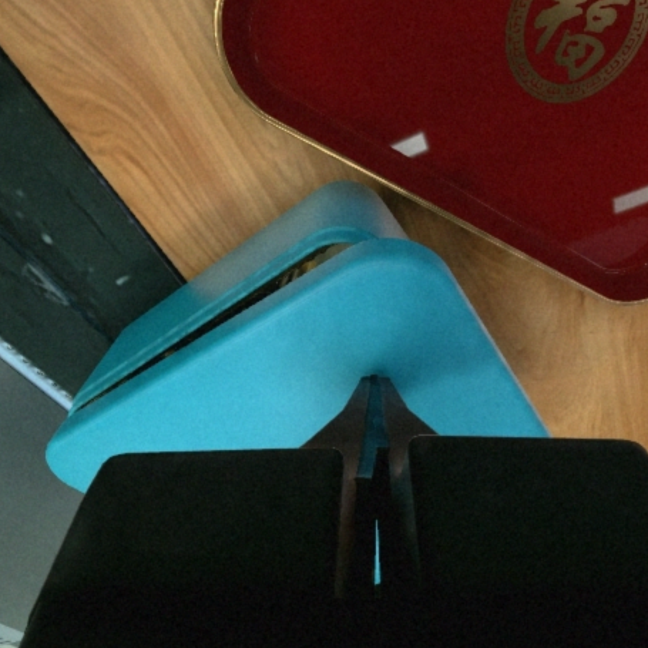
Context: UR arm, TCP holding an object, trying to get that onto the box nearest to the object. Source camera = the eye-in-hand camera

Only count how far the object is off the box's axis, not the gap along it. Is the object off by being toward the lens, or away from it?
Toward the lens, 9.2 mm.
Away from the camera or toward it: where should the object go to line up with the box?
Away from it
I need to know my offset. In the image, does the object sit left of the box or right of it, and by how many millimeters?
Right of it, 12.2 mm
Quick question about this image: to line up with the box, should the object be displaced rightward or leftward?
It should be displaced leftward.
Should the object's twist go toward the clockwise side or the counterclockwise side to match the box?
counterclockwise
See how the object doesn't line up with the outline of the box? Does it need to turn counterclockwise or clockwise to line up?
counterclockwise
